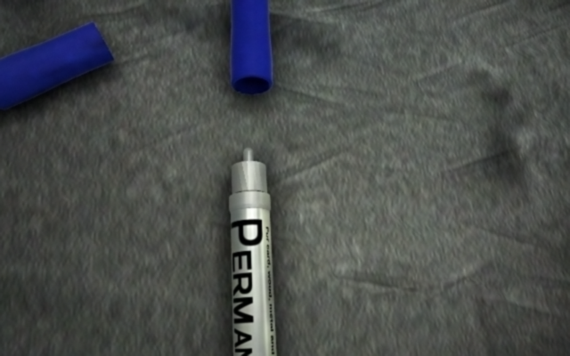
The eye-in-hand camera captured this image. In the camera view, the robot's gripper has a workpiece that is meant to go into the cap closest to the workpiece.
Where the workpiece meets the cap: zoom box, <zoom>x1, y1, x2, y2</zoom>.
<zoom>120, 50, 380, 310</zoom>
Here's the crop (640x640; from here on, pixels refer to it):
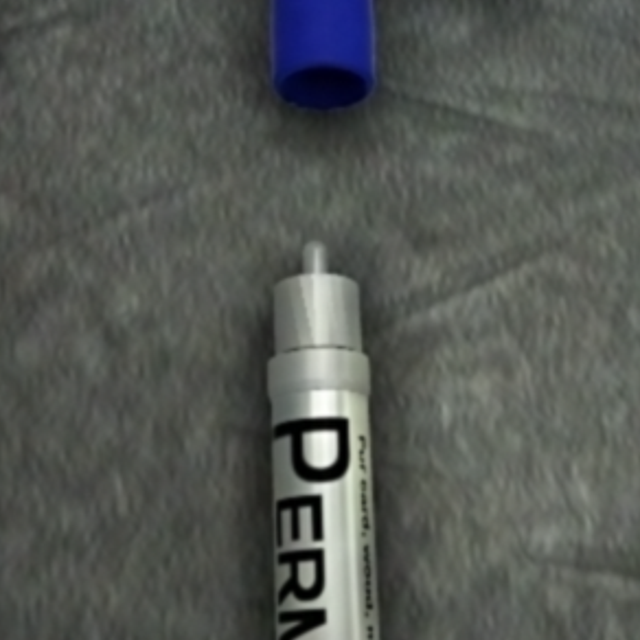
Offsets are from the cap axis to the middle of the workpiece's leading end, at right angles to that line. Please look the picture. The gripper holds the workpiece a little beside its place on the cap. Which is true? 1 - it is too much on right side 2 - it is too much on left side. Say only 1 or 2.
2
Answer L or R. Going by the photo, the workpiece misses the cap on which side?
L
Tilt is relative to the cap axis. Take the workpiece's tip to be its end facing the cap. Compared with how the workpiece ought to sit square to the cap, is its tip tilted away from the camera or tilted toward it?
Away from the camera
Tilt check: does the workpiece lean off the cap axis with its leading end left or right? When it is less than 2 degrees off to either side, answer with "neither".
neither
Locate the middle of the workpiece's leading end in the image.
[314, 241]
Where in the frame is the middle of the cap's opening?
[323, 88]
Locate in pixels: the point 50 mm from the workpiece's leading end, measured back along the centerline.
[325, 573]
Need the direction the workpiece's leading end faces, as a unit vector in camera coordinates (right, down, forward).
[-0.06, -0.95, 0.31]
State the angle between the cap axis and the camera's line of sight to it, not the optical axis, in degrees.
62 degrees
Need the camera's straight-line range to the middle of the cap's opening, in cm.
17.1 cm
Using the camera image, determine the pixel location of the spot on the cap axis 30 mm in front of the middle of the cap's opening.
[328, 265]
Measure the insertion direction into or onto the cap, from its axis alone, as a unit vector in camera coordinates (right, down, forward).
[-0.04, -0.96, 0.26]
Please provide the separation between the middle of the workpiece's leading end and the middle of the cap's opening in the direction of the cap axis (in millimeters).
26.0 mm
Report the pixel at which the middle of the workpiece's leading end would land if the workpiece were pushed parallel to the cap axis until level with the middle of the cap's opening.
[311, 88]
